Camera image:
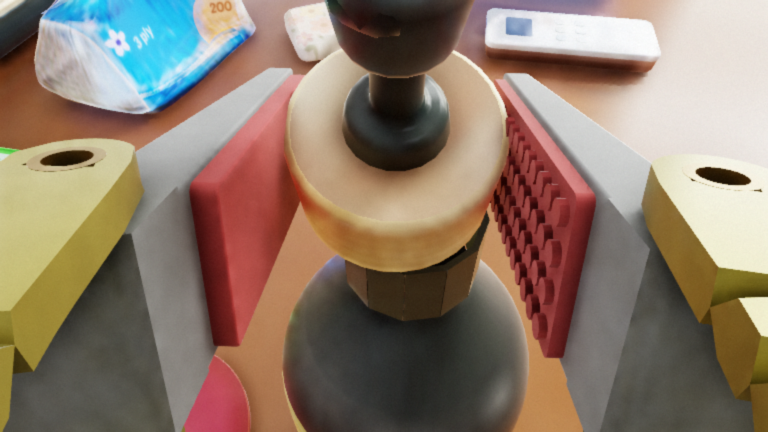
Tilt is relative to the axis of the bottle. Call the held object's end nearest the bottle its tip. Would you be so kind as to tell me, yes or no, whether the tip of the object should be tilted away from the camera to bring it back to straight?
No
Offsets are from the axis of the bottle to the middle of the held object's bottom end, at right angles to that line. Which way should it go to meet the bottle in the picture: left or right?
Right
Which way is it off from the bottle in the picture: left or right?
Left
